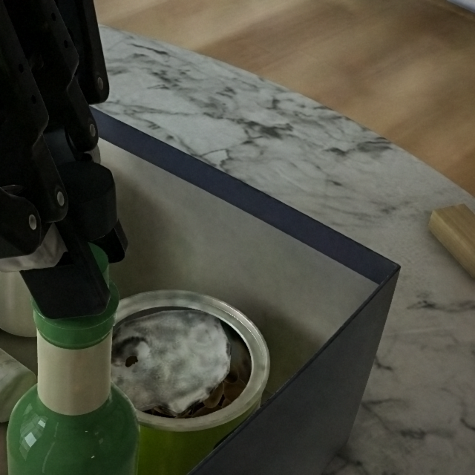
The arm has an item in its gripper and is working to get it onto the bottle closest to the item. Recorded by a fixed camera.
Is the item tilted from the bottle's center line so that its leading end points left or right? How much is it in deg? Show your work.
Leading end at (80, 220)
10 mm back along its center line: (77, 194)
If it were straight, that would be at (80, 194)
The difference has a component of 3.6 px left
At about 3.43 px/mm, that's 3.6 / 3.43 = 1.0 mm
Its upper end leans asin(1.0 / 10) = 6° that way, so its leading end points right
Final answer: 6° right

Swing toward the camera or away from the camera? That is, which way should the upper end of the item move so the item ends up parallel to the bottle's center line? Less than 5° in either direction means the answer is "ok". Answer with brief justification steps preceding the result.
Leading end at (80, 220)
10 mm back along its center line: (77, 194)
If it were straight, that would be at (80, 194)
The difference has a component of 0.4 px away from the camera
At about 2.03 px/mm, that's 0.4 / 2.03 = 0.2 mm
Its upper end leans asin(0.2 / 10) = 1° that way, so its leading end points toward the camera
Final answer: ok

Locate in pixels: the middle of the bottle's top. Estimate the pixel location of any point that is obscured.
(75, 260)

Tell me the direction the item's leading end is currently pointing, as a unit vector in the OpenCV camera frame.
[-0.01, 0.78, 0.62]

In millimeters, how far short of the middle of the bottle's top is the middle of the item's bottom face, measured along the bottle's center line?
14.6 mm

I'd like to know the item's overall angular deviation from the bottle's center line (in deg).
6
